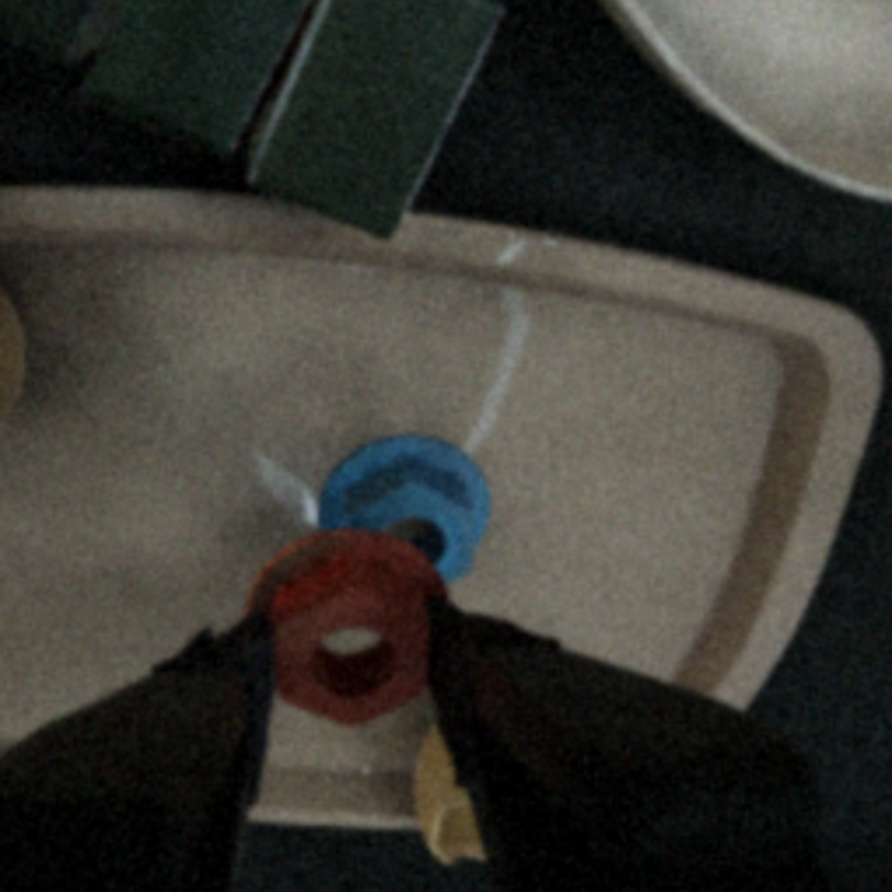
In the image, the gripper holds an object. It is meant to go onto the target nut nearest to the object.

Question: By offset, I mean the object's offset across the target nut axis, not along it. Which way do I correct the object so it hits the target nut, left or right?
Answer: right

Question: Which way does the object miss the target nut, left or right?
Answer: left

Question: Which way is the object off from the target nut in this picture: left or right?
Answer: left

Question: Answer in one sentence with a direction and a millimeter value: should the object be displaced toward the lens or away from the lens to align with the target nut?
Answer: It should be displaced 3.3 mm away from the lens.

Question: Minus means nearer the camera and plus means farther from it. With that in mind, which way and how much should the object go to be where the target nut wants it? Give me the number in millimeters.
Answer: +3.3 mm

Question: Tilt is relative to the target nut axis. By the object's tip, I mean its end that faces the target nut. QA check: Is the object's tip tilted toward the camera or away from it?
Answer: The tip is tilted 6° away from the camera.

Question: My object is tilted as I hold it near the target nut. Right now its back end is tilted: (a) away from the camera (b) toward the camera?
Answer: b
